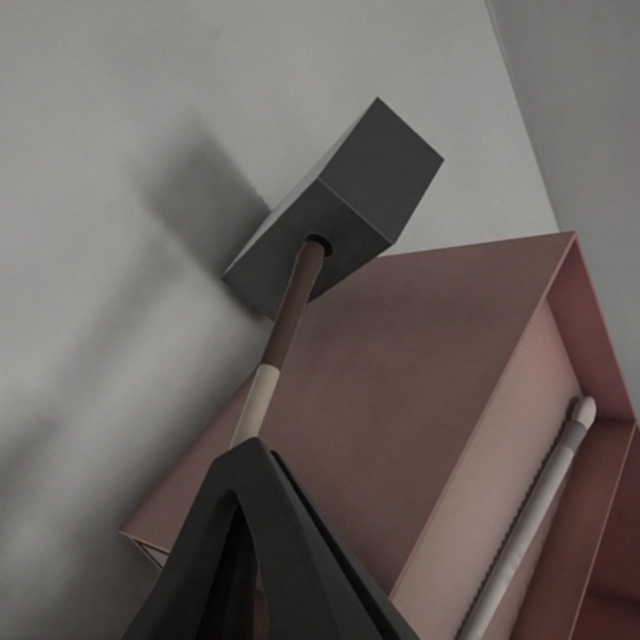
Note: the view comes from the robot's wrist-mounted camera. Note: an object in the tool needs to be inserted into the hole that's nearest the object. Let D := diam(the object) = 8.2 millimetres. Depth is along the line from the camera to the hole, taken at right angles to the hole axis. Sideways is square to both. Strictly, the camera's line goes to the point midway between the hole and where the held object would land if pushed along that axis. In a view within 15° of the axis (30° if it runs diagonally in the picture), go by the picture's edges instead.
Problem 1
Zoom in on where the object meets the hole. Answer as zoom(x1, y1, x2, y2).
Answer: zoom(220, 200, 360, 340)
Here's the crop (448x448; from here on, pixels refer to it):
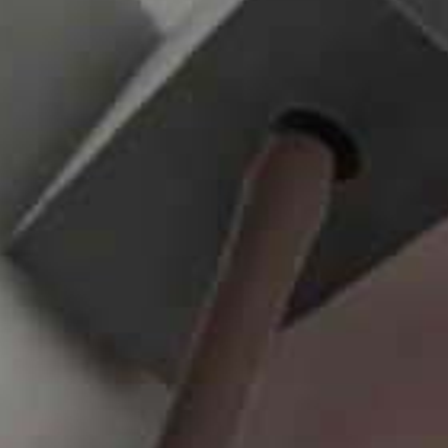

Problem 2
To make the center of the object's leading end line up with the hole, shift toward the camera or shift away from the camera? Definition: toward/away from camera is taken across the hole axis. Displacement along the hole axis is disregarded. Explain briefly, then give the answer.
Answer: Leading end at [300, 154], hole at [317, 145]
Gap along the axis ≈ 4.3 mm
Pushed straight in, it lands at [320, 125]
Its miss has a component of 18.3 px toward the camera
Scale that way ≈ 5.97 px/mm
Offset = 18.3 / 5.97 = 3.1 mm
So: away

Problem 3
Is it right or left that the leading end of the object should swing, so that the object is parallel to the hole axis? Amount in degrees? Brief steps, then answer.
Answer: Leading end at [300, 154]
30 mm back along its center line: [210, 399]
If it were straight, that would be at [149, 375]
The difference has a component of 64.3 px right
At about 11.01 px/mm, that's 64.3 / 11.01 = 5.8 mm
Its tail end leans asin(5.8 / 30) = 11° that way, so its leading end points left
So: right, 11 degrees

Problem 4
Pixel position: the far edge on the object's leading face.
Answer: [288, 173]

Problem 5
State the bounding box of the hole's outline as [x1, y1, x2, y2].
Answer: [274, 107, 361, 183]

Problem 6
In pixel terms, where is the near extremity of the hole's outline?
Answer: [335, 120]

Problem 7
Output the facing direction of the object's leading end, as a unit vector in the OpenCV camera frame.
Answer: [0.27, -0.80, 0.53]

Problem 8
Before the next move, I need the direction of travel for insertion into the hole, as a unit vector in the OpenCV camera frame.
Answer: [0.45, -0.73, 0.51]

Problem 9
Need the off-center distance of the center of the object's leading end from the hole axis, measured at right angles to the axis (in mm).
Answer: 3.2 mm
